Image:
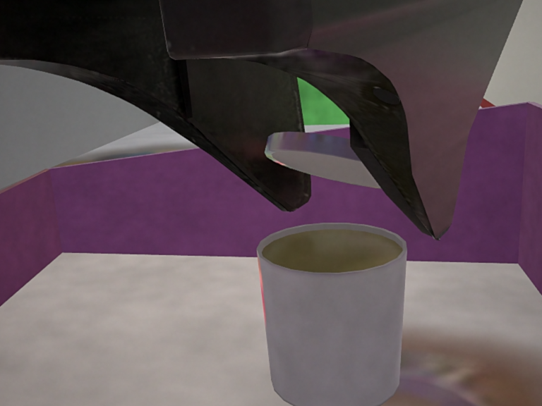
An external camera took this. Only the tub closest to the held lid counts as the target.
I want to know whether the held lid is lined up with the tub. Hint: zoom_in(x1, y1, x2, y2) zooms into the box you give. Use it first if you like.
zoom_in(190, 120, 460, 390)
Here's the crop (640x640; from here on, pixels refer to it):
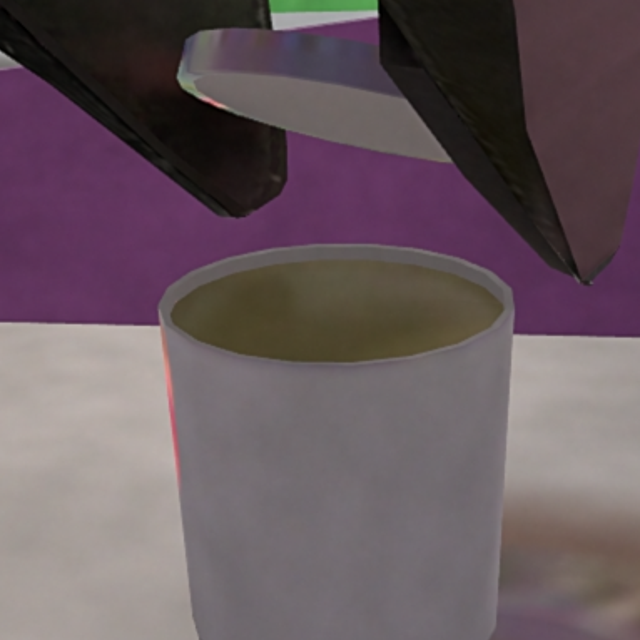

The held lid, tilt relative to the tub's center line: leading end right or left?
left

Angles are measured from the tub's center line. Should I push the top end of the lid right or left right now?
Left

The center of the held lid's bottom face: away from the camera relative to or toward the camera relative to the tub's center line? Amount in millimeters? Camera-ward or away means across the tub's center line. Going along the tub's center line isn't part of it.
away, 7.5 mm

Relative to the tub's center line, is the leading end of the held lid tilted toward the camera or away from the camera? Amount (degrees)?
toward, 22°

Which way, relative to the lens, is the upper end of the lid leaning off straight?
Away from the lens
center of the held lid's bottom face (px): (363, 121)
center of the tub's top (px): (334, 297)
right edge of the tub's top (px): (449, 295)
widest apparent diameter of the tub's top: 229 px
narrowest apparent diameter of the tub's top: 77 px
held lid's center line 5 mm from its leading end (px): (372, 83)
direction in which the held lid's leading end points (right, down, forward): [-0.22, 0.97, -0.08]
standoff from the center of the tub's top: 20.6 mm
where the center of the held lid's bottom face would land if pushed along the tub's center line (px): (366, 277)
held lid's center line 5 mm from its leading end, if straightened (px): (362, 82)
